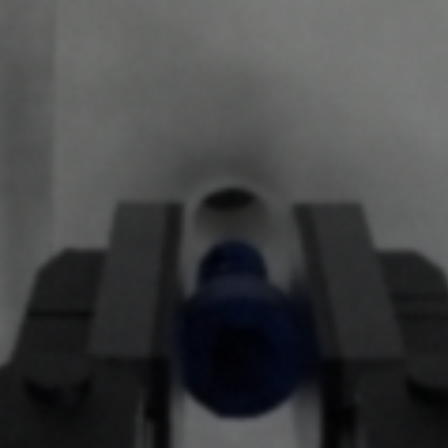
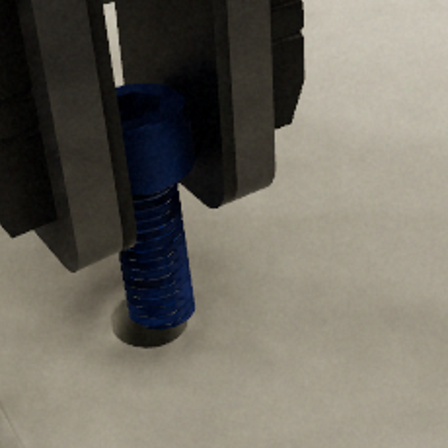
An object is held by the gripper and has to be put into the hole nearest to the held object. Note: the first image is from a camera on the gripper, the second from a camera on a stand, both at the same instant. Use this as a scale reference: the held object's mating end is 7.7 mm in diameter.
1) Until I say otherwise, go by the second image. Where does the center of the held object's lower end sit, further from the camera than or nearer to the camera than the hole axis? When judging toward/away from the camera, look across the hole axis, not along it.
nearer
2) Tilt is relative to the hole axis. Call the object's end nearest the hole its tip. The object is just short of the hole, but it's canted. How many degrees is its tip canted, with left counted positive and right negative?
-6.1°
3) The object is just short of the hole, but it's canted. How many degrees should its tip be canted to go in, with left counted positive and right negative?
+6.1°
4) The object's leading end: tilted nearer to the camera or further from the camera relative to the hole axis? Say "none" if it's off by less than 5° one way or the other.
nearer
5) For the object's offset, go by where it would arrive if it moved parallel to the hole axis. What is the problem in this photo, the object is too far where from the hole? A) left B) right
B
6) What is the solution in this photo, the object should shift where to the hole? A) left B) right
A
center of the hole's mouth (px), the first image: (231, 226)
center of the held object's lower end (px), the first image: (232, 274)
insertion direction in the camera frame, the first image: [-0.01, -0.32, 0.95]
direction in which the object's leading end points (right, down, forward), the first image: [0.01, -0.14, 0.99]
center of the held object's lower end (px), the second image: (162, 311)
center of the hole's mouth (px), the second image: (148, 318)
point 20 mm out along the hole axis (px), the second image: (144, 186)
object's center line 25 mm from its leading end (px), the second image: (132, 117)
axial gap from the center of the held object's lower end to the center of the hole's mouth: 4.3 mm
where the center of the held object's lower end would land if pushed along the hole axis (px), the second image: (163, 337)
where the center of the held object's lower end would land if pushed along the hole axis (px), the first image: (230, 255)
